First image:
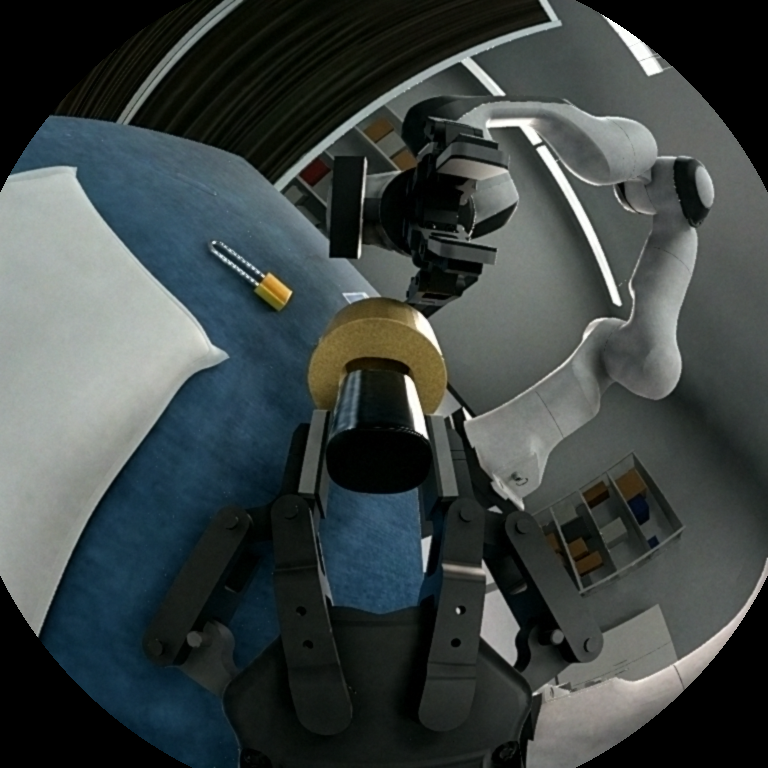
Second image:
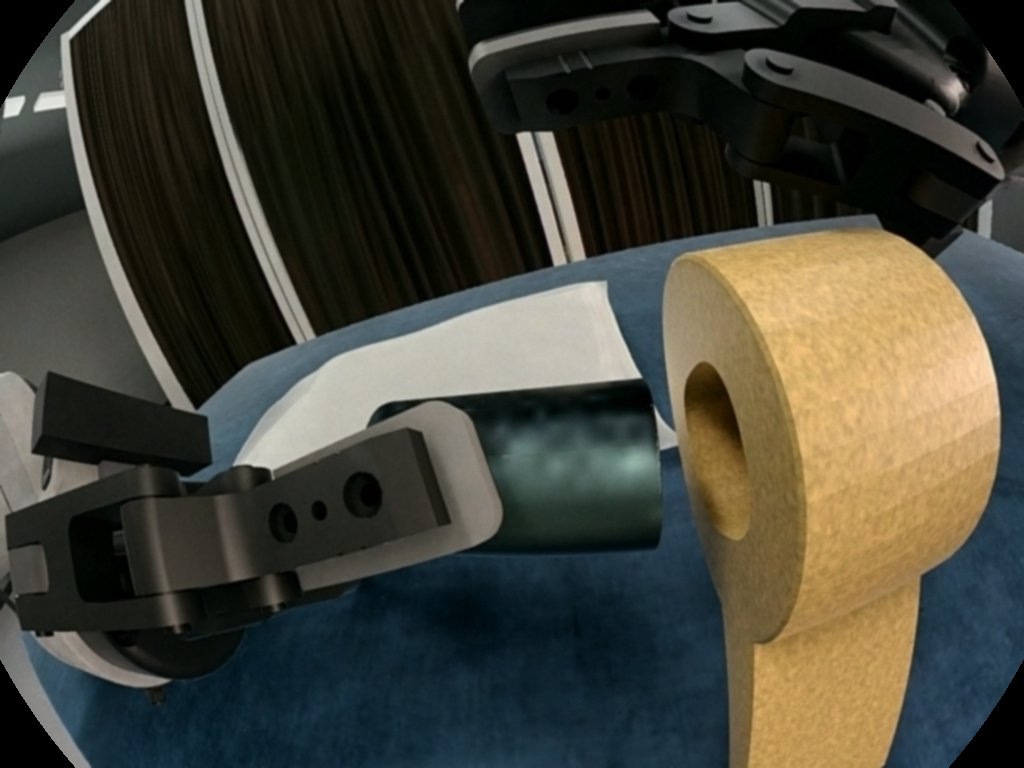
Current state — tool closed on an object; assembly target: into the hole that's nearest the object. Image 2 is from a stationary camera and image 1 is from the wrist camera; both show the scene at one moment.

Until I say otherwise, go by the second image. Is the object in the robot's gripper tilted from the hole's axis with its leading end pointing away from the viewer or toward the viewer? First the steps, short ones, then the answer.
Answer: Leading end at (646, 464)
20 mm back along its center line: (543, 472)
If it were straight, that would be at (545, 484)
The difference has a component of 0.6 px toward the viewer
At about 0.87 px/mm, that's 0.6 / 0.87 = 0.7 mm
Its tail end leans asin(0.7 / 20) = 2° that way, so its leading end points away from the viewer
Answer: Away
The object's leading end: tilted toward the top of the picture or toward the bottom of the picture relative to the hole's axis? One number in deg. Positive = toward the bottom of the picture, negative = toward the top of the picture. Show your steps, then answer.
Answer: Leading end at (646, 464)
20 mm back along its center line: (543, 472)
If it were straight, that would be at (545, 484)
The difference has a component of 12.0 px toward the top of the picture
At about 5.07 px/mm, that's 12.0 / 5.07 = 2.4 mm
Its tail end leans asin(2.4 / 20) = 7° that way, so its leading end points toward the bottom of the picture
Answer: 7
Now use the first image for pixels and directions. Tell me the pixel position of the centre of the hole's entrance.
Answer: (376, 385)
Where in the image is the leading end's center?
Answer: (376, 399)
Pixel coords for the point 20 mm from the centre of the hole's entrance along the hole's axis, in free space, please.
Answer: (375, 407)
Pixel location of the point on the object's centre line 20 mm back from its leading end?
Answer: (377, 420)
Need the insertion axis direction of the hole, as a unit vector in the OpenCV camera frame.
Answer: [0.01, -0.52, 0.85]
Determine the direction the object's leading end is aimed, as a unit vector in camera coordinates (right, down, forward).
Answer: [-0.04, -0.42, 0.91]
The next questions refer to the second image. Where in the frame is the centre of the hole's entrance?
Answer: (711, 452)
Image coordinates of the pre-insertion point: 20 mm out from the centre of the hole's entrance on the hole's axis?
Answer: (613, 474)
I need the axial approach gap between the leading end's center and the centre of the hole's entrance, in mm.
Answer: 13.3
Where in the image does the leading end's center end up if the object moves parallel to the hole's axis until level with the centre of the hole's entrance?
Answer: (711, 449)
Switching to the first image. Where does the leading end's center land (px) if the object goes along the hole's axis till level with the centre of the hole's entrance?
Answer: (377, 384)
